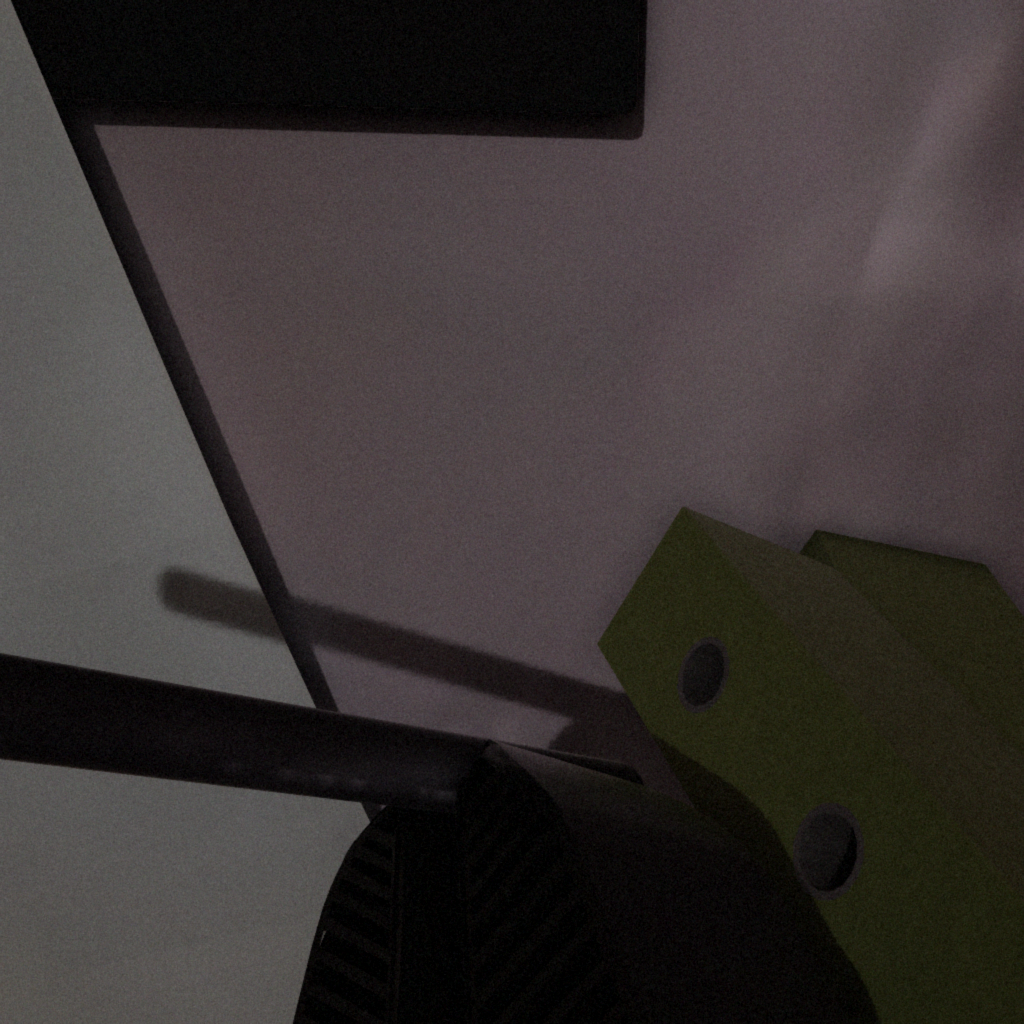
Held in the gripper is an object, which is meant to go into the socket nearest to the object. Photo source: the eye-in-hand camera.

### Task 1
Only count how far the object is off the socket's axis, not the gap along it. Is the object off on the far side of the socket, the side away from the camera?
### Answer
Yes

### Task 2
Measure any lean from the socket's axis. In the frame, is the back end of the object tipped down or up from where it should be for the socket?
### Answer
down

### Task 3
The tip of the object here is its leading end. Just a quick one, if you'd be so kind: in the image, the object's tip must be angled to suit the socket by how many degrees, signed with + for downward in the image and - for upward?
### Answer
+4°

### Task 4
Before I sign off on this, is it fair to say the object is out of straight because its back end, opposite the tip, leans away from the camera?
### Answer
No

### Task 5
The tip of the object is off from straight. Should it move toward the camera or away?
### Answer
toward

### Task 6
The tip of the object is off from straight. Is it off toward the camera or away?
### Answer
away
